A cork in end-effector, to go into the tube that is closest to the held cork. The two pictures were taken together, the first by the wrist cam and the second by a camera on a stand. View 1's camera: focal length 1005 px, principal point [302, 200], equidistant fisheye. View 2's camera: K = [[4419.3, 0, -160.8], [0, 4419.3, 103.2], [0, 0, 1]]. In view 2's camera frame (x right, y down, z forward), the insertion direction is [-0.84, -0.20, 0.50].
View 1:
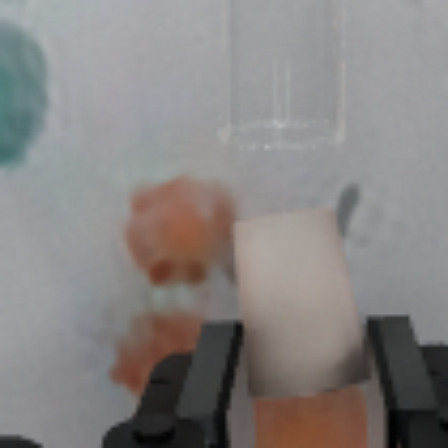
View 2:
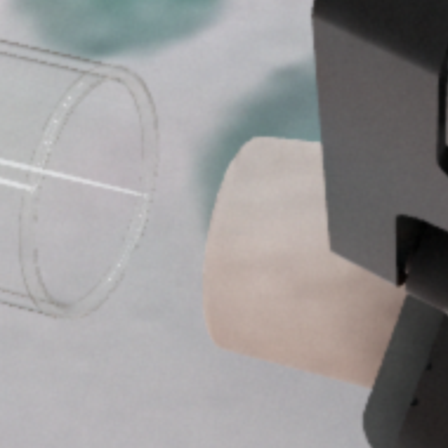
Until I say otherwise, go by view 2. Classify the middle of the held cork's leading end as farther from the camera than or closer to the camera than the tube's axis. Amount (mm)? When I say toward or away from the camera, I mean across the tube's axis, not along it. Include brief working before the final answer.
View 2: leading end at [236, 241], tube at [97, 194]
View 1: leading end at [283, 214], tube at [282, 138]
Let g be the gap along the axis, d the offset away from view 2's camera, and s the offset downward in view 2
s ≈ 1.0 mm
In view 2 it looks 10.8 mm out along the axis: 0.89 g + 0.45 d = 10.8
In view 1 it looks -0.1 mm across the axis (right is positive): 0.72 d - 0.7 s = -0.1
Solving: g = 11.7 mm, d = 0.8 mm
So: farther, 0.8 mm

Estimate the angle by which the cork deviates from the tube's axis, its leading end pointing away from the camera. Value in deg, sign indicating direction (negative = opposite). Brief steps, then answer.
If it were straight, the cork would be seen about 65° from end-on
It's seen about 73° from end-on
Its rear end leans 73 - 65 = 8° farther from the camera, so its leading end points closer to the camera
So: -8

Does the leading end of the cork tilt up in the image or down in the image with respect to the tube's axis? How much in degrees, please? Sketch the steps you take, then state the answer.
Leading end at [236, 241]
10 mm back along its center line: [366, 265]
If it were straight, that would be at [358, 272]
The difference has a component of 8.0 px up in the image
At about 13.75 px/mm, that's 8.0 / 13.75 = 0.6 mm
Its rear end leans asin(0.6 / 10) = 3° that way, so its leading end points down in the image
So: down, 3°

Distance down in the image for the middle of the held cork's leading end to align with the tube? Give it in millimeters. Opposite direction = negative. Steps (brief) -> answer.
Leading end at [236, 241], tube at [97, 194]
Gap along the axis ≈ 11.7 mm
Pushed straight in, it lands at [98, 207]
Its miss has a component of 12.8 px down in the image
Scale that way ≈ 13.34 px/mm
Offset = 12.8 / 13.34 = 1.0 mm
So: -1.0

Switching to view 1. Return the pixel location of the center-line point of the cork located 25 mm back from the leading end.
[309, 374]

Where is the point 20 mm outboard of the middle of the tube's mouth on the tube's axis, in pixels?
[284, 268]

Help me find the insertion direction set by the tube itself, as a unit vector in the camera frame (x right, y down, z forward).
[-0.02, -0.99, 0.13]

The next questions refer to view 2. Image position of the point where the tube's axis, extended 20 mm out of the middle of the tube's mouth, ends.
[336, 253]

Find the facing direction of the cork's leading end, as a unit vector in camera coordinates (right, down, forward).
[-0.91, -0.16, 0.38]

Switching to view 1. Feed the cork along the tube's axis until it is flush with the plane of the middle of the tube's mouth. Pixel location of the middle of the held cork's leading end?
[281, 140]

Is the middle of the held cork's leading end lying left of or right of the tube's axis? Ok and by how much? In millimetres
left, 0.1 mm
